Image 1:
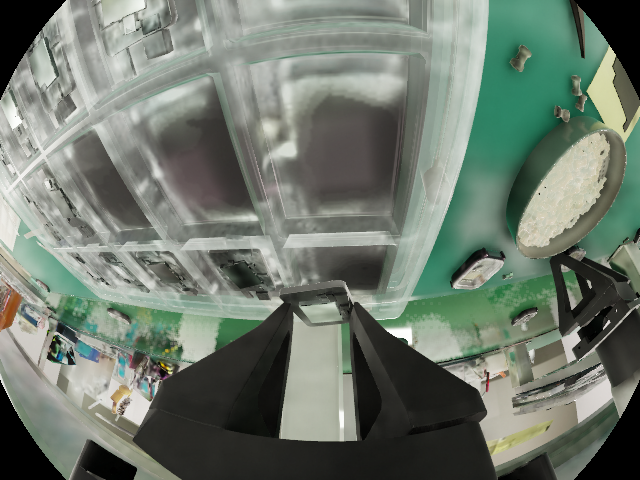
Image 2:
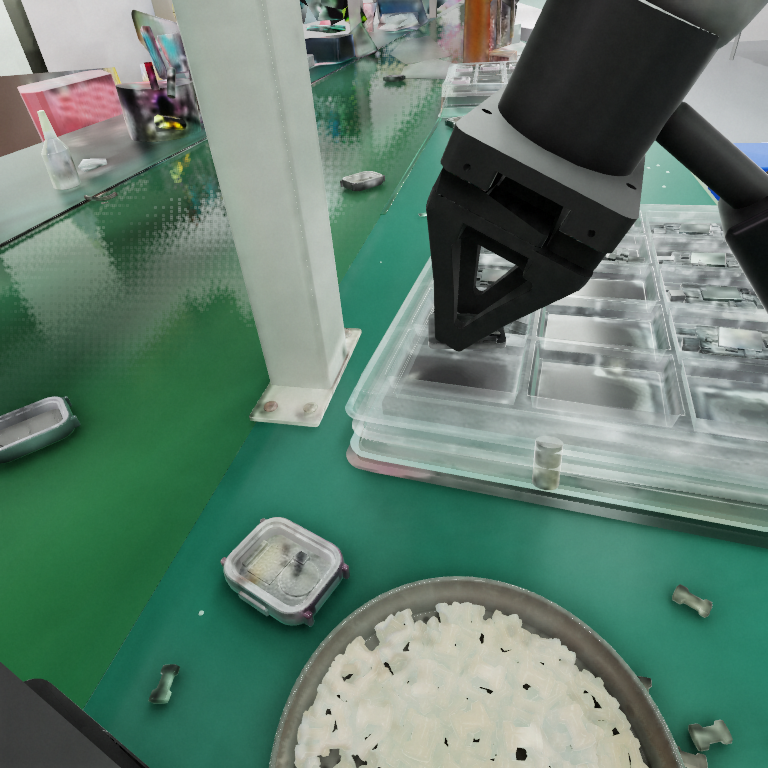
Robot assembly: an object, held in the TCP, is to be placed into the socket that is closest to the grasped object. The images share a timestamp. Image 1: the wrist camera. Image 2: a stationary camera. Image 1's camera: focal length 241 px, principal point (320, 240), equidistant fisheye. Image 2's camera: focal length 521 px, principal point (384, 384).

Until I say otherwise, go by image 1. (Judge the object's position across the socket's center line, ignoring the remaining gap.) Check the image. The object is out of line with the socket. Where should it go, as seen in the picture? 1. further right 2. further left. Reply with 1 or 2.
1
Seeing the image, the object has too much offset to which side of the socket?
The left
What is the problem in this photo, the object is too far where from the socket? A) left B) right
A
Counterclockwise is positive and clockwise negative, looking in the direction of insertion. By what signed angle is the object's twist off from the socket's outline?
+14.1°
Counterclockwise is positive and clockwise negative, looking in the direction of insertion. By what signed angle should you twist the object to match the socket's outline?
-14.1°
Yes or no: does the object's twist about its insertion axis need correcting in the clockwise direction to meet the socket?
Yes
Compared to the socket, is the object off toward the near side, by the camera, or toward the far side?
Toward the near side, 1.3 mm.
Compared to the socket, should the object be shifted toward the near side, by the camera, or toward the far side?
Toward the far side, 1.3 mm.
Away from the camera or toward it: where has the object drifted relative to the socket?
Toward it
